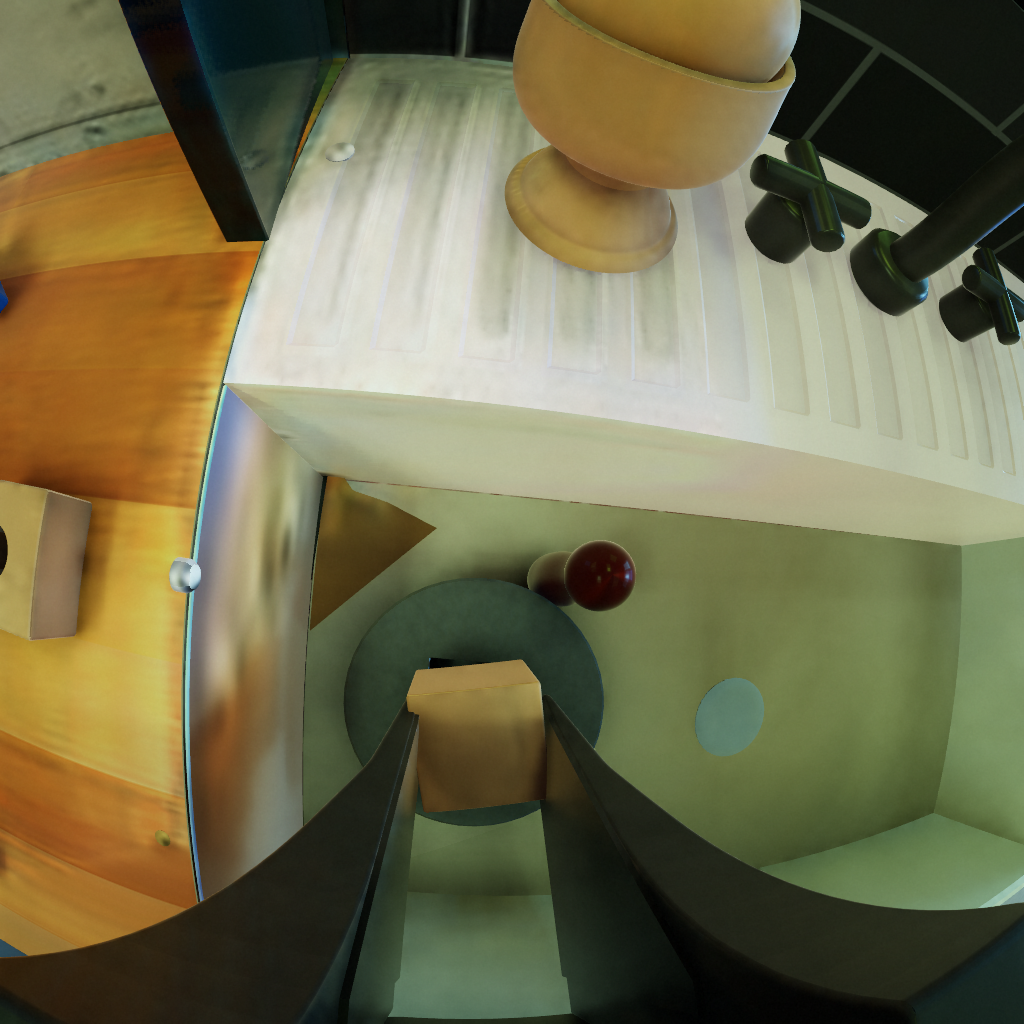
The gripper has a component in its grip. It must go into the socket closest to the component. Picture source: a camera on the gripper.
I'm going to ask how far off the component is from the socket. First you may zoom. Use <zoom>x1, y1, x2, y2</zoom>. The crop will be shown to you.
<zoom>380, 580, 620, 820</zoom>
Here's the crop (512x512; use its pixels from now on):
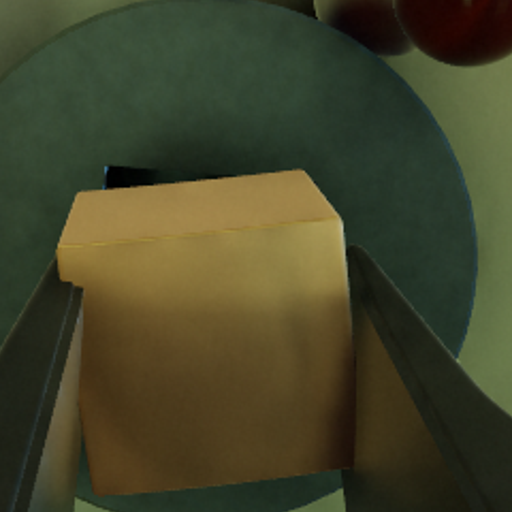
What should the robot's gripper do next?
Tilt the component's tail end 2° toward the top of the picture, pivoting on its leading end. Turn it 11° clockwise, as seen from its tail end. Shift the component 0.9 mm to the right and 1.6 mm toward the bottom of the picture. Then guide it straight in.
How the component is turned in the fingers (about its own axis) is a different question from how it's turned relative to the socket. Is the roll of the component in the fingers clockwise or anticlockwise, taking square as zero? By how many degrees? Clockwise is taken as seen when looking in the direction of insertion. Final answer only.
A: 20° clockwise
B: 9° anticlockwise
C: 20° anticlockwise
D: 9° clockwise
B
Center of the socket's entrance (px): [203, 276]
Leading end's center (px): [202, 288]
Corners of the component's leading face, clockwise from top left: [75, 191], [305, 168], [326, 376], [103, 400]
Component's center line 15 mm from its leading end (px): [208, 323]
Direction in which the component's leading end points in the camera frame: [-0.11, 0.11, 0.99]
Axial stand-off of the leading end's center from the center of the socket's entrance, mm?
Unclear from nearly end-on: roughly 8 to 25 mm. A side view would settle it.
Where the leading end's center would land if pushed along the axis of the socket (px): [197, 265]
